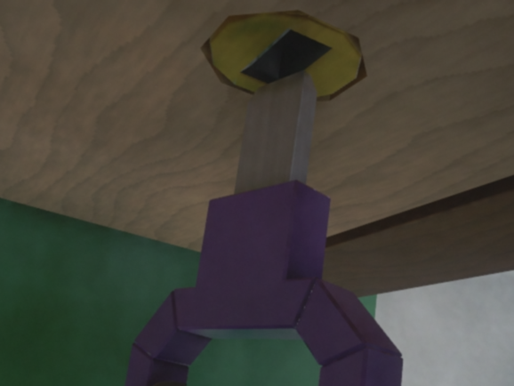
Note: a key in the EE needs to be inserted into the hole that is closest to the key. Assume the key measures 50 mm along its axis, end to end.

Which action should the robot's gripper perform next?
Turn the key 16° anticlockwise, as seen from its back end. Then guide it straight in.

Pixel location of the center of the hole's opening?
x=283, y=60

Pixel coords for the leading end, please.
x=284, y=80

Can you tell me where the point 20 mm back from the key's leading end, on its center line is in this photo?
x=262, y=237

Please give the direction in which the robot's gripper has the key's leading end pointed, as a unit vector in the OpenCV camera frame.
[0.15, -0.96, 0.25]

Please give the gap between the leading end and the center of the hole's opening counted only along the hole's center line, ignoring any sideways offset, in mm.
2.5

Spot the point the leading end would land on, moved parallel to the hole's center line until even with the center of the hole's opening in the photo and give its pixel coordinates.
x=286, y=62

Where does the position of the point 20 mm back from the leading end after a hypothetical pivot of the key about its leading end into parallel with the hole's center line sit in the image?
x=259, y=238
